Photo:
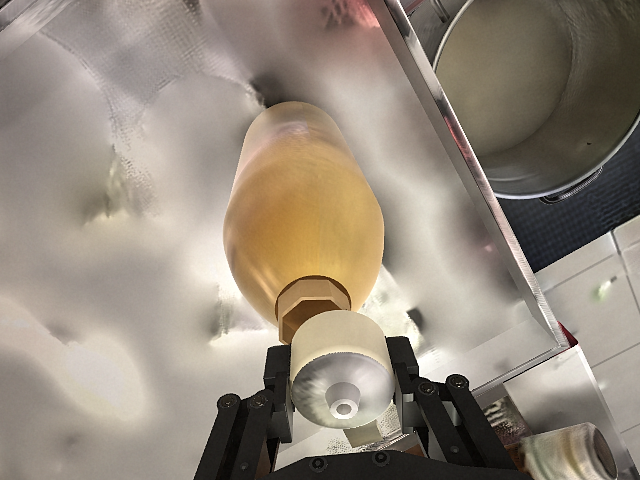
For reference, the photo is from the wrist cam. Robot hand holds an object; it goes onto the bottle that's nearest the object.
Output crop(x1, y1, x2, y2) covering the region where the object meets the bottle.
crop(240, 240, 420, 420)
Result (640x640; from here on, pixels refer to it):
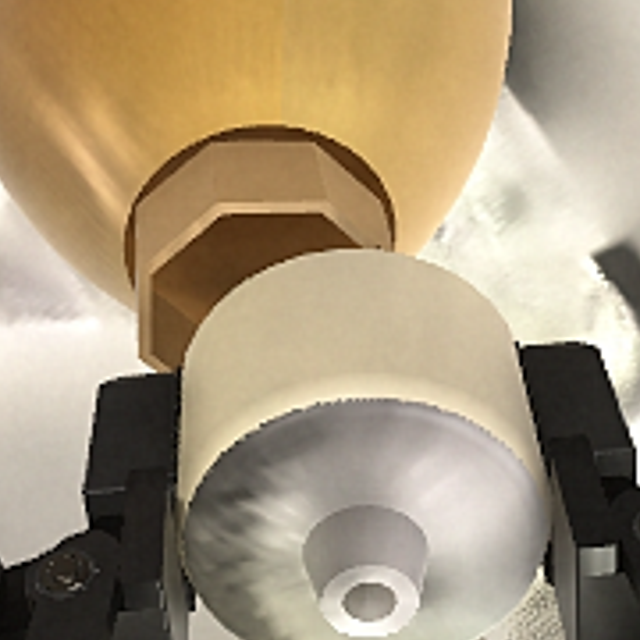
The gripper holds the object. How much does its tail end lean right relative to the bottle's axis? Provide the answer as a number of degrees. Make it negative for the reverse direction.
-5
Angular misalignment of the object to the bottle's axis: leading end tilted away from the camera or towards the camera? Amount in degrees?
1° away
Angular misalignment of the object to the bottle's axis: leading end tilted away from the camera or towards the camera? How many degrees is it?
1° away
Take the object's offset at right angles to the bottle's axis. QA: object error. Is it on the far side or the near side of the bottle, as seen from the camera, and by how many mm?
Far side, 3.6 mm
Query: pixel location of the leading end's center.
(351, 384)
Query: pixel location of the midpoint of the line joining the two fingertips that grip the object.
(351, 404)
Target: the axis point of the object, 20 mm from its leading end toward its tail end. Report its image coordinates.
(361, 515)
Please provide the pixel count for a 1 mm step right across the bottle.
8.8
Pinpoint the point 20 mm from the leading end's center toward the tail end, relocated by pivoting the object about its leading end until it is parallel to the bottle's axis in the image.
(379, 516)
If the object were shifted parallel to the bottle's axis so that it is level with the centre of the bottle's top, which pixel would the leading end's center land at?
(338, 324)
